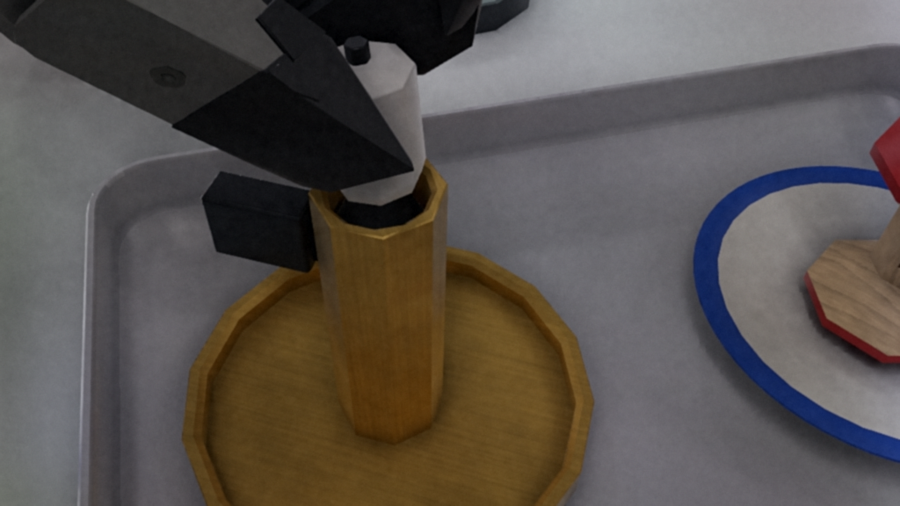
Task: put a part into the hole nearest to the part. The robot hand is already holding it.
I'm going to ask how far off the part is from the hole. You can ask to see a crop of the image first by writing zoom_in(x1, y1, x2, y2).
zoom_in(240, 0, 530, 290)
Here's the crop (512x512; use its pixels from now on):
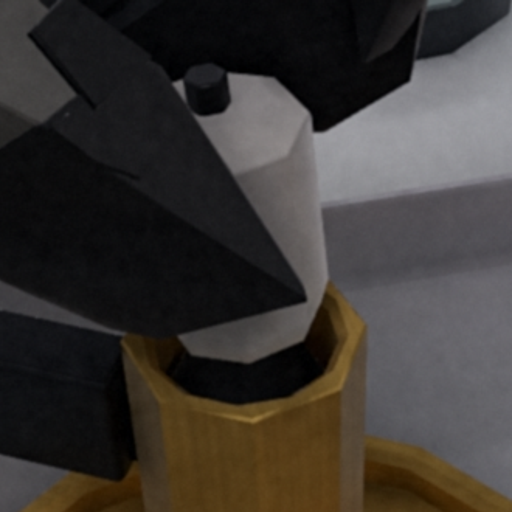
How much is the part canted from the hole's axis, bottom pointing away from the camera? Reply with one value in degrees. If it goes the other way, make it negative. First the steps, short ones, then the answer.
Bottom at [244, 313]
20 mm back along its center line: [215, 143]
If it were straight, that would be at [234, 145]
The difference has a component of 3.9 px further from the camera
At about 6.69 px/mm, that's 3.9 / 6.69 = 0.6 mm
Its top leans asin(0.6 / 20) = 2° that way, so its bottom points nearer to the camera
So: -2
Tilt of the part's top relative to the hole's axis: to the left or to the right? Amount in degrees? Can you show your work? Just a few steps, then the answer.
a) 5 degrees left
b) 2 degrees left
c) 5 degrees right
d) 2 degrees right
Bottom at [244, 313]
20 mm back along its center line: [215, 143]
If it were straight, that would be at [234, 145]
The difference has a component of 18.6 px to the left
At about 11.3 px/mm, that's 18.6 / 11.3 = 1.6 mm
Its top leans asin(1.6 / 20) = 5° that way, so its bottom points to the right
So: a
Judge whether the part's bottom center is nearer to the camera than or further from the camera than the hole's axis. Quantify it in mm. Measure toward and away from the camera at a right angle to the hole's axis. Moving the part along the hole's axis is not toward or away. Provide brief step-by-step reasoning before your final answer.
Bottom at [244, 313], hole at [245, 331]
Gap along the axis ≈ 2.9 mm
Pushed straight in, it lands at [245, 334]
Its miss has a component of 2.5 px nearer to the camera
Scale that way ≈ 6.79 px/mm
Offset = 2.5 / 6.79 = 0.4 mm
So: nearer, 0.4 mm
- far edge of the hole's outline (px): [241, 268]
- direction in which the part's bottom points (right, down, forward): [0.06, 0.69, 0.72]
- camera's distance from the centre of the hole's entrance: 14.5 cm
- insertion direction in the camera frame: [-0.02, 0.68, 0.74]
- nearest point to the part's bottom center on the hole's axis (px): [244, 310]
